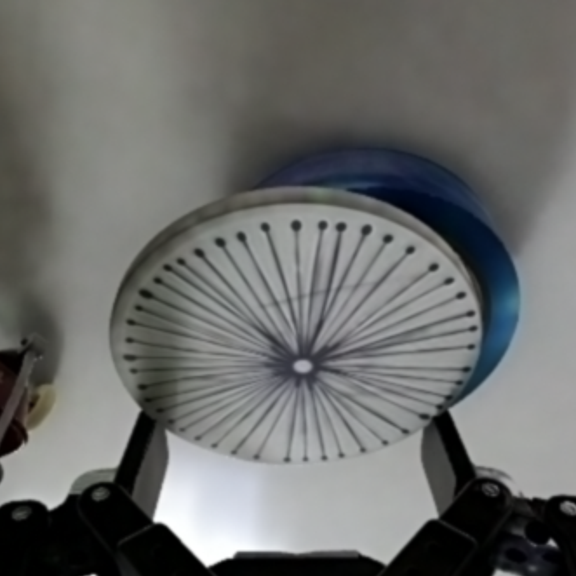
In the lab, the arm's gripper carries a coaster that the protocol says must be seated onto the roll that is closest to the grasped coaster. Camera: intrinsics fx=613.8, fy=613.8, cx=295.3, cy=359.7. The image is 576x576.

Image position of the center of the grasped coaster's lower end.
(296, 343)
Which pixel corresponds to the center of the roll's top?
(359, 332)
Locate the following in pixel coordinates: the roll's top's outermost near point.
(352, 185)
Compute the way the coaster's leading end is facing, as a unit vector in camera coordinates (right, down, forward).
[-0.02, -0.72, 0.69]
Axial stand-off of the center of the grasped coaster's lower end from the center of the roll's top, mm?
10.3 mm
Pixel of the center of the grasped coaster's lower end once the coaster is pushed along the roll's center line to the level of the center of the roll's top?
(295, 320)
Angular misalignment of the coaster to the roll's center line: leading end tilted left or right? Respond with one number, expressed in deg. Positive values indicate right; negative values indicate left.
0
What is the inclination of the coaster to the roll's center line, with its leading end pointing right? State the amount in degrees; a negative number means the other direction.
0
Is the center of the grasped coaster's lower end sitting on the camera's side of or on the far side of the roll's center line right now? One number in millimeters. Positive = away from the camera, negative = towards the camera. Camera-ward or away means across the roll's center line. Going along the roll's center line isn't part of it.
-6.9
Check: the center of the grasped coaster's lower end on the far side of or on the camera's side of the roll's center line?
Camera's side
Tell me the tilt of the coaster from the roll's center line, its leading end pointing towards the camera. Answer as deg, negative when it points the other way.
+4
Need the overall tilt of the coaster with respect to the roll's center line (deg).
4°
